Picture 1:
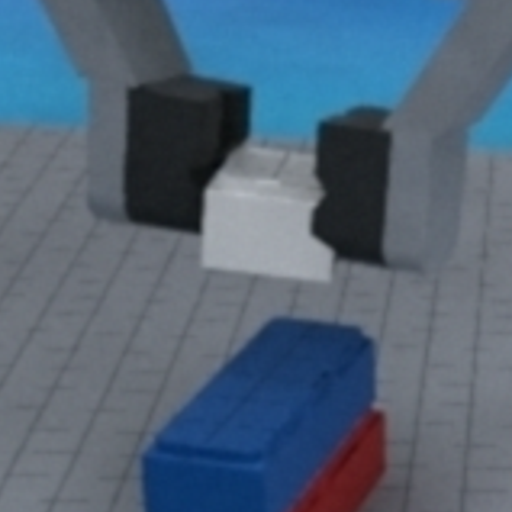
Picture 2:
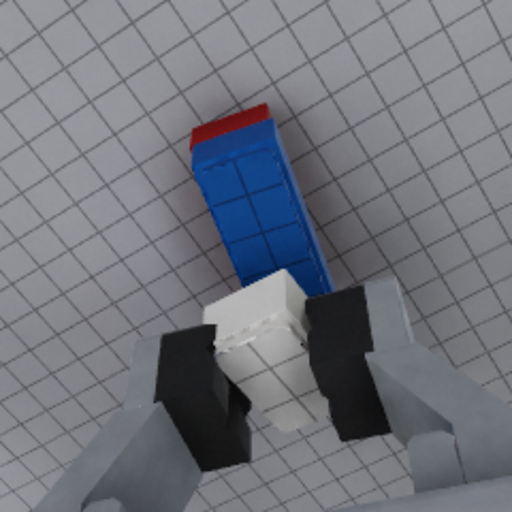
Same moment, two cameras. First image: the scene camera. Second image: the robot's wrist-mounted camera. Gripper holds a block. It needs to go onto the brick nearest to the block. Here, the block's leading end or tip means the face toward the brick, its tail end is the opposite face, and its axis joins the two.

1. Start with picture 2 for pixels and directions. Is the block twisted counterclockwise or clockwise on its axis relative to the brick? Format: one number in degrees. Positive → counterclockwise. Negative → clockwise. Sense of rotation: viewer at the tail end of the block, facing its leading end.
13
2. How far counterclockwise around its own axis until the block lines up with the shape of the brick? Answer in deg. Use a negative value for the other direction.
-13
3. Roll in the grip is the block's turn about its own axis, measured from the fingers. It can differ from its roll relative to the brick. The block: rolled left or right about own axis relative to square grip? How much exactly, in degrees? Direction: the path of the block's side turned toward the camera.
14 degrees left
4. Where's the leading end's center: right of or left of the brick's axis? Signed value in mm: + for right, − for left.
0.0
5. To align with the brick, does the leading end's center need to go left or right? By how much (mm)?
0.0 mm
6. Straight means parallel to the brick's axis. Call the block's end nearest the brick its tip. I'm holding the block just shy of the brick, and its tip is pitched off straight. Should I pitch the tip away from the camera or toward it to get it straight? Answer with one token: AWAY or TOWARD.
AWAY
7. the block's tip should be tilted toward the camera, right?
no
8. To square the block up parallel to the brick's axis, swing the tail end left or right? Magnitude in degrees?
1 degree right
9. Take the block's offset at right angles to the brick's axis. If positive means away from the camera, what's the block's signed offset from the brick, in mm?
+3.2 mm
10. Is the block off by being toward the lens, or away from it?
Away from the lens, 3.2 mm.
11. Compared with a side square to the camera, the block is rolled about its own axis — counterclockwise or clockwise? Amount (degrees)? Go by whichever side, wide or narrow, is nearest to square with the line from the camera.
30 degrees counterclockwise
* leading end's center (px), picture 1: [275, 254]
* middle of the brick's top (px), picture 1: [265, 377]
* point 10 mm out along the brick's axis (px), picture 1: [262, 305]
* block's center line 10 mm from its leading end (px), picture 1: [280, 177]
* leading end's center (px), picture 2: [281, 333]
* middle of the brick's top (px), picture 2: [277, 268]
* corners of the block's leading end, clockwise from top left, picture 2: [203, 307], [284, 267], [356, 357], [278, 391]
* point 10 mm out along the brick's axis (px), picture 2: [279, 298]
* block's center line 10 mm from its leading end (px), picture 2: [283, 376]
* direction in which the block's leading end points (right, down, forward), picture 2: [0.03, -0.61, 0.79]
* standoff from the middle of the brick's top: 16.0 mm
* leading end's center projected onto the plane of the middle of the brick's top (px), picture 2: [278, 283]
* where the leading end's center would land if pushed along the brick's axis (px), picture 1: [279, 369]
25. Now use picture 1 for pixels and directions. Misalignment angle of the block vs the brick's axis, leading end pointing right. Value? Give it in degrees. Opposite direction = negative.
-5
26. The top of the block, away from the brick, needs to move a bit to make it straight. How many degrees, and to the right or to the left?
5° to the left
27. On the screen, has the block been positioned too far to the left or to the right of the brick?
It has been positioned too far to the right.
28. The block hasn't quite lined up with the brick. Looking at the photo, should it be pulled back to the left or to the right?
It should be pulled back to the left.
